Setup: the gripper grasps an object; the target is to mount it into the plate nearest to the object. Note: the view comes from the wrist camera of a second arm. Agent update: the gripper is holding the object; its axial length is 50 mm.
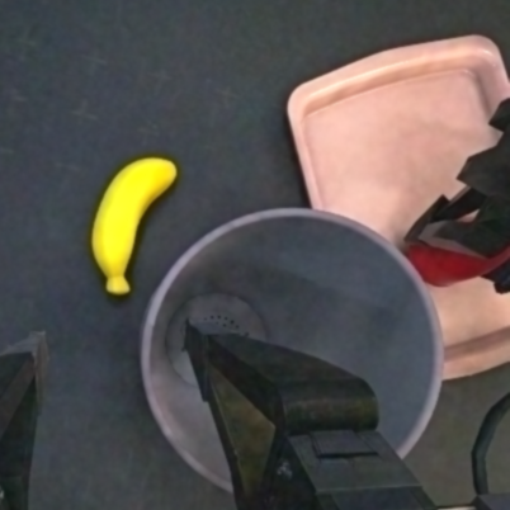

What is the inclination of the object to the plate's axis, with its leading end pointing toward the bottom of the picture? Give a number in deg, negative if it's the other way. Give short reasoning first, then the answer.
Leading end at (436, 255)
10 mm back along its center line: (451, 250)
If it were straight, that would be at (450, 252)
The difference has a component of 1.4 px toward the top of the picture
At about 1.57 px/mm, that's 1.4 / 1.57 = 0.9 mm
Its tail end leans asin(0.9 / 10) = 5° that way, so its leading end points toward the bottom of the picture
So: 5

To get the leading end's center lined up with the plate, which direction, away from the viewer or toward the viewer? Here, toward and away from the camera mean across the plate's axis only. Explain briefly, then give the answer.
Leading end at (436, 255), plate at (433, 210)
Gap along the axis ≈ 6.2 mm
Pushed straight in, it lands at (427, 257)
Its miss has a component of 17.0 px toward the viewer
Scale that way ≈ 1.49 px/mm
Offset = 17.0 / 1.49 = 11.4 mm
So: away

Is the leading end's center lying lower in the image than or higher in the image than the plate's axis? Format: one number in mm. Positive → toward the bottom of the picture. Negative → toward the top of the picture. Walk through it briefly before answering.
Leading end at (436, 255), plate at (433, 210)
Gap along the axis ≈ 6.2 mm
Pushed straight in, it lands at (427, 257)
Its miss has a component of 43.1 px toward the bottom of the picture
Scale that way ≈ 1.47 px/mm
Offset = 43.1 / 1.47 = 29.3 mm
So: 29.3

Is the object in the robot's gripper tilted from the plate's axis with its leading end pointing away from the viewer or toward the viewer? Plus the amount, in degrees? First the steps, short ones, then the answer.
Leading end at (436, 255)
10 mm back along its center line: (451, 250)
If it were straight, that would be at (450, 252)
The difference has a component of 1.2 px away from the viewer
At about 1.59 px/mm, that's 1.2 / 1.59 = 0.8 mm
Its tail end leans asin(0.8 / 10) = 5° that way, so its leading end points toward the viewer
So: 5° toward

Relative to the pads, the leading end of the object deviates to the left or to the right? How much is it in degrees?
1° right
